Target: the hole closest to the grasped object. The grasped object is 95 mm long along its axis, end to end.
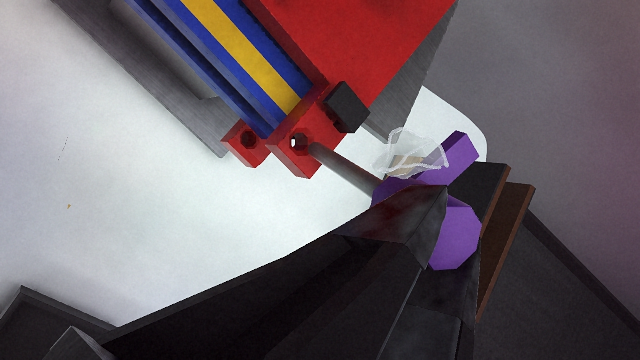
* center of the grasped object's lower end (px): (310, 146)
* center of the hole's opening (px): (301, 141)
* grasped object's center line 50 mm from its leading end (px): (365, 182)
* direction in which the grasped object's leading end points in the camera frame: [-0.36, -0.29, 0.89]
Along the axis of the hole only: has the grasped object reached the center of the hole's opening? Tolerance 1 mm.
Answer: yes
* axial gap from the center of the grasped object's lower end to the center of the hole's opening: 0.001 m
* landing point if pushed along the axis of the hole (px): (310, 146)
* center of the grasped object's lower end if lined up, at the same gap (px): (302, 141)
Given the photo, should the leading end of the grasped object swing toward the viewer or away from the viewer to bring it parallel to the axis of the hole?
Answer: toward
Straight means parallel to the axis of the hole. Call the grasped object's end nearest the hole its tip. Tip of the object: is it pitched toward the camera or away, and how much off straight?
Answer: Away, 6.6°
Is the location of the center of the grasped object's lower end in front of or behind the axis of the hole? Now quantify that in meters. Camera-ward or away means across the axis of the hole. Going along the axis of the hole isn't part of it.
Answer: behind, 0.004 m
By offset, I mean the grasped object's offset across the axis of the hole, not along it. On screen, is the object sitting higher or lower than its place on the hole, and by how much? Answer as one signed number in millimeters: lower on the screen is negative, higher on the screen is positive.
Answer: -2 mm
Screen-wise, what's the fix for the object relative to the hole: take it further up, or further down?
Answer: Take it further up on the screen.
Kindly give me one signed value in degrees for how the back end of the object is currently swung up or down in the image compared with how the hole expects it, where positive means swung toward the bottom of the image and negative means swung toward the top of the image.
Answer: +11.5°
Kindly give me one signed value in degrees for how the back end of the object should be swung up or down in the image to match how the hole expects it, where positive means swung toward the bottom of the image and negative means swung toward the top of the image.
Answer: -11.5°
